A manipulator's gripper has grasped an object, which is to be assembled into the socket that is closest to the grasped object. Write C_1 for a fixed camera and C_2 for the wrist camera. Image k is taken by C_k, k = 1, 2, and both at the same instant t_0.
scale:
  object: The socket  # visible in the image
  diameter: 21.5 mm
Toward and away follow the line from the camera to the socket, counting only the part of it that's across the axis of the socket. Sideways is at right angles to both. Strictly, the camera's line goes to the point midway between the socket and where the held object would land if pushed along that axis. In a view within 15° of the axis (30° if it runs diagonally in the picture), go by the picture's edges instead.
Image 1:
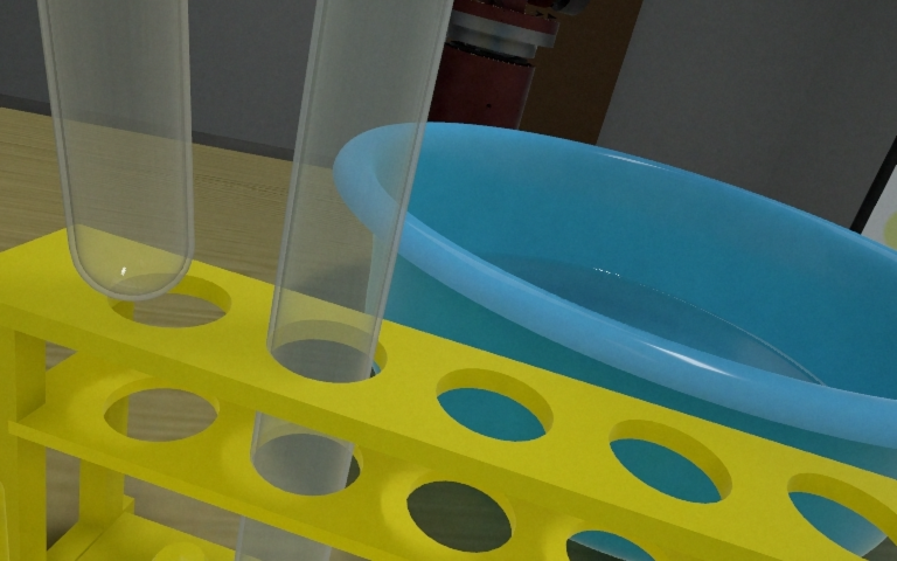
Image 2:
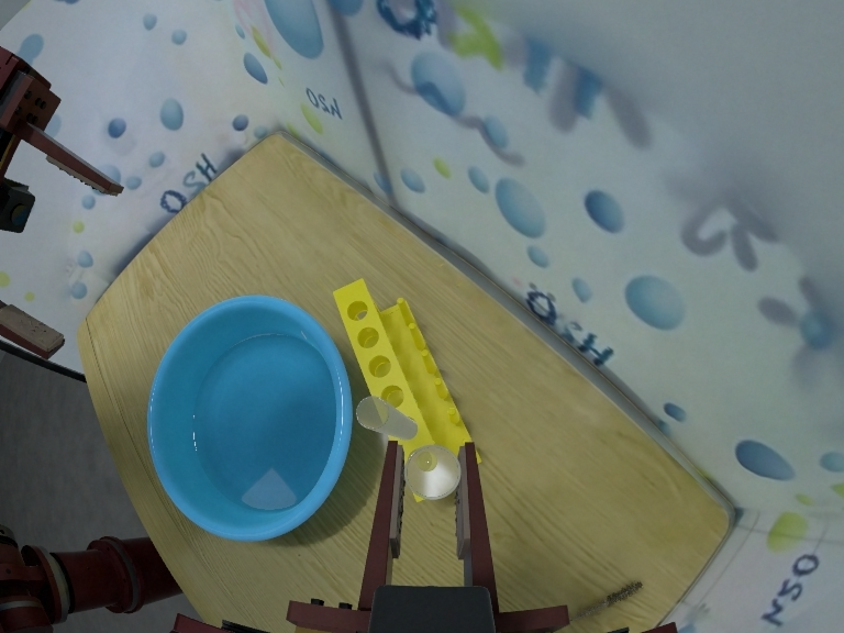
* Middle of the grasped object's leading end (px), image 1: x=137, y=293
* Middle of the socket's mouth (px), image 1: x=171, y=298
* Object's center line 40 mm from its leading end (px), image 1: x=120, y=65
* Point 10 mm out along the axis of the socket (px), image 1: x=175, y=250
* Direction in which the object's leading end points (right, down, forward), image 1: [-0.15, 0.87, 0.47]
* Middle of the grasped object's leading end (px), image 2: x=427, y=461
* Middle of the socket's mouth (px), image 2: x=419, y=460
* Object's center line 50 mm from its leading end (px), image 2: x=427, y=462
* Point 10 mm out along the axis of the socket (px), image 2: x=418, y=460
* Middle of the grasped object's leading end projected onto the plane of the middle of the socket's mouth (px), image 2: x=427, y=461
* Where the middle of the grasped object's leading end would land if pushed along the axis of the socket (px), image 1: x=137, y=305

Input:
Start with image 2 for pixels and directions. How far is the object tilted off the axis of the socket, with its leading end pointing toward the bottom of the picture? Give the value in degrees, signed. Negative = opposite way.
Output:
-1

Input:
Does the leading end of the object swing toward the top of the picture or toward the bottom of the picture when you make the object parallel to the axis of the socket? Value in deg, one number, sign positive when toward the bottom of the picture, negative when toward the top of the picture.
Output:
+1

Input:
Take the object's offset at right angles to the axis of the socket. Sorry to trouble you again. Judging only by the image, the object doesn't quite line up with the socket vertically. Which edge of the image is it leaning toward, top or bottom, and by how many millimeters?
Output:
Bottom, 0.6 mm

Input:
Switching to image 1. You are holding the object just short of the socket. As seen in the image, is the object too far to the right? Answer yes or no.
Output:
No

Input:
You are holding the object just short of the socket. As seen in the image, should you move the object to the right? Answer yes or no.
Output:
Yes

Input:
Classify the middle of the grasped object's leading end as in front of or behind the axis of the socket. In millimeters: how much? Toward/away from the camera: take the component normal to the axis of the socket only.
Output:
In front, 3.2 mm
